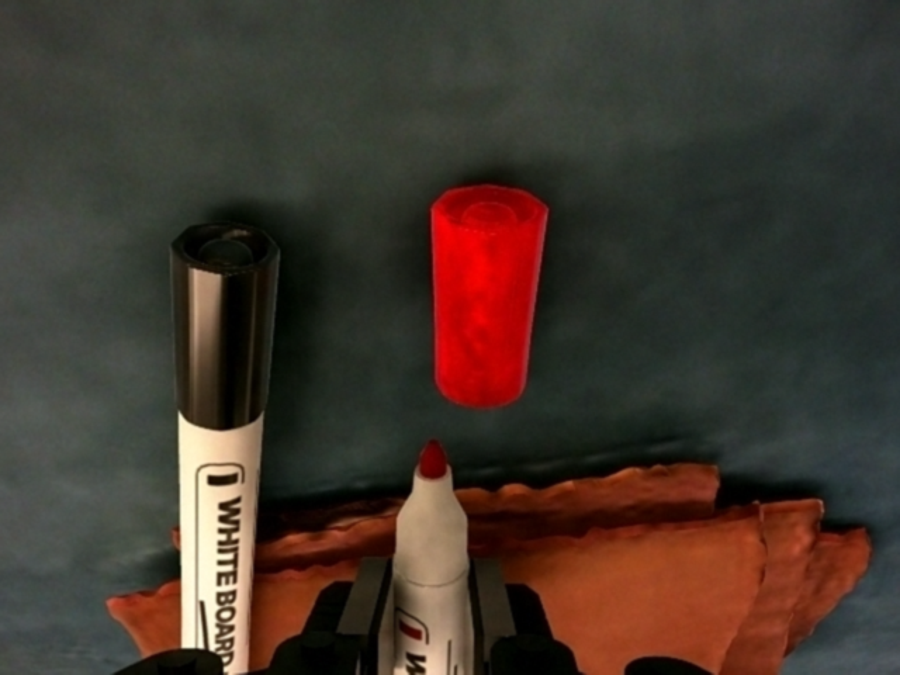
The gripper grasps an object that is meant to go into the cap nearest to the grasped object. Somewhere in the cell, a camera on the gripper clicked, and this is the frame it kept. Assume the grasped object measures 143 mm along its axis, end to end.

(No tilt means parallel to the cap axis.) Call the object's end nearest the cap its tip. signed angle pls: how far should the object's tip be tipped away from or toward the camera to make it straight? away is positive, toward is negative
-7°

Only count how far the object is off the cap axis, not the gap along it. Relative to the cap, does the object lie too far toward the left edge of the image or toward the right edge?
It lies too far toward the left edge.

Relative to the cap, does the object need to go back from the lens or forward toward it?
Back from the lens, 3 mm.
